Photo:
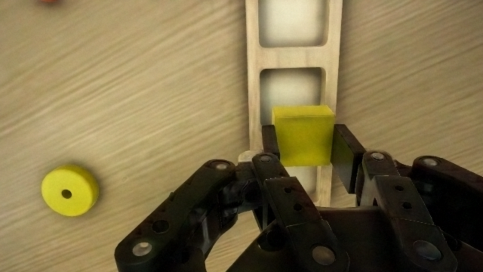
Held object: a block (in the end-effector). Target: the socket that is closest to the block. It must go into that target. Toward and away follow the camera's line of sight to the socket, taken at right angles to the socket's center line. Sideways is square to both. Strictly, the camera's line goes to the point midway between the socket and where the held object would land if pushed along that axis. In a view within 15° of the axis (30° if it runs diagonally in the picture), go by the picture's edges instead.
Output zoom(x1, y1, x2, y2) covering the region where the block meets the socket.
zoom(210, 30, 420, 240)
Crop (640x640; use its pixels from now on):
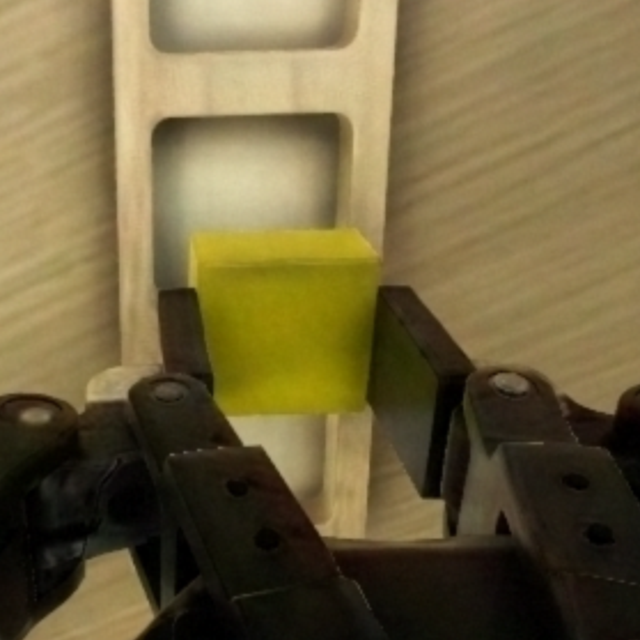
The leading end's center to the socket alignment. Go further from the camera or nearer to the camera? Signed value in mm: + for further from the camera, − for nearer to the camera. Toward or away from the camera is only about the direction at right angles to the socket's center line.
-15.0
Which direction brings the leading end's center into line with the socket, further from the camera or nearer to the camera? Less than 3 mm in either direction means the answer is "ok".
nearer
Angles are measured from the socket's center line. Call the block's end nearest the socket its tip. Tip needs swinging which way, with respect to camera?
Away from the camera.
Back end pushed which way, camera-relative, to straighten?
Toward the camera.
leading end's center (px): (269, 305)
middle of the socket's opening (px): (250, 214)
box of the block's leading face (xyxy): [186, 226, 358, 378]
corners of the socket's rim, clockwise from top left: (150, 117), (354, 112), (344, 306), (152, 310)
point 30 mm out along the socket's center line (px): (273, 248)
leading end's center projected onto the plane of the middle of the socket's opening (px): (261, 290)
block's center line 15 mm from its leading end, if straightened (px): (281, 328)
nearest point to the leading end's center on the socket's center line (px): (257, 225)
